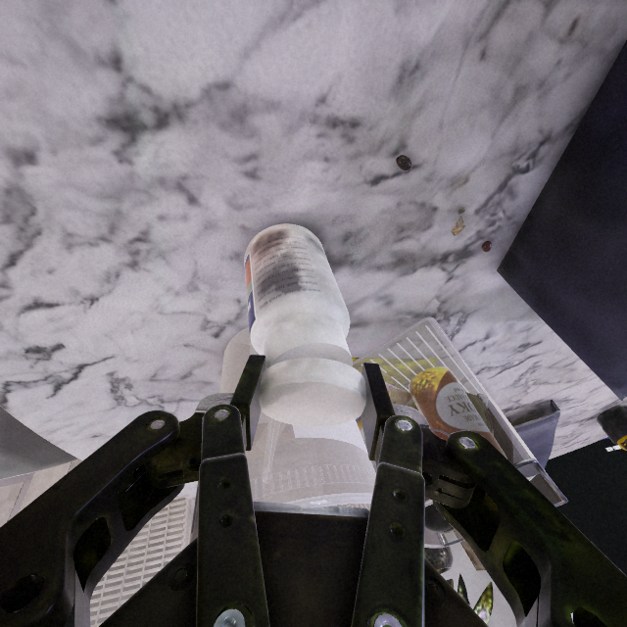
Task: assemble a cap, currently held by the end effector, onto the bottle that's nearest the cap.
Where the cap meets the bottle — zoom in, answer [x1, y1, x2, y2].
[220, 320, 400, 500]
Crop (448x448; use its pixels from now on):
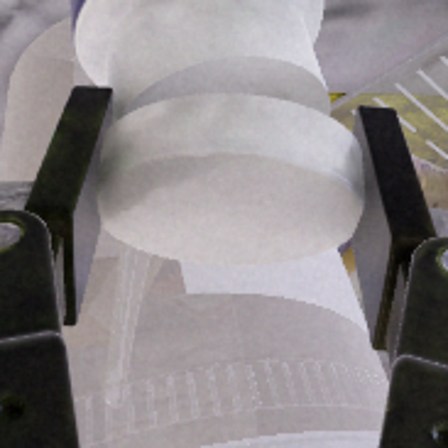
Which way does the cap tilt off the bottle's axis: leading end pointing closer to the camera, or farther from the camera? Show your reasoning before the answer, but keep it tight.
If it were straight, the cap would be seen about 58° from end-on
It's seen about 63° from end-on
Its tail end leans 63 - 58 = 5° farther from the camera, so its leading end points closer to the camera
Answer: closer
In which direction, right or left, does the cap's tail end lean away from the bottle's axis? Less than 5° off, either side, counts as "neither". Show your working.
Leading end at (230, 161)
10 mm back along its center line: (228, 214)
If it were straight, that would be at (241, 210)
The difference has a component of 13.4 px left
At about 5.89 px/mm, that's 13.4 / 5.89 = 2.3 mm
Its tail end leans asin(2.3 / 10) = 13° that way, so its leading end points right
Answer: left
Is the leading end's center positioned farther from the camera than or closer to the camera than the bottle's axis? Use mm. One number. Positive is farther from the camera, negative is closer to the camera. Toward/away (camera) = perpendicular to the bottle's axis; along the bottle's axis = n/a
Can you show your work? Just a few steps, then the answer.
Leading end at (230, 161), bottle at (223, 129)
Gap along the axis ≈ 7.2 mm
Pushed straight on, it lands at (223, 128)
Its miss has a component of 1.7 px closer to the camera
Scale that way ≈ 3.13 px/mm
Offset = 1.7 / 3.13 = 0.5 mm
Answer: -0.5
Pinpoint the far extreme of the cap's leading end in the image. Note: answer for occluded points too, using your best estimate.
(244, 215)
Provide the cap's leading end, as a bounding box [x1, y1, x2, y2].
[99, 92, 362, 215]
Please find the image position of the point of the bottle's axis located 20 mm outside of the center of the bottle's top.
(244, 227)
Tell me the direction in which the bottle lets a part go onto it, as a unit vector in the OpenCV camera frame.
[-0.19, -0.69, 0.70]
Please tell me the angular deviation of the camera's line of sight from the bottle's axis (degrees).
55°
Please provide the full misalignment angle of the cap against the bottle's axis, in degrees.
14°
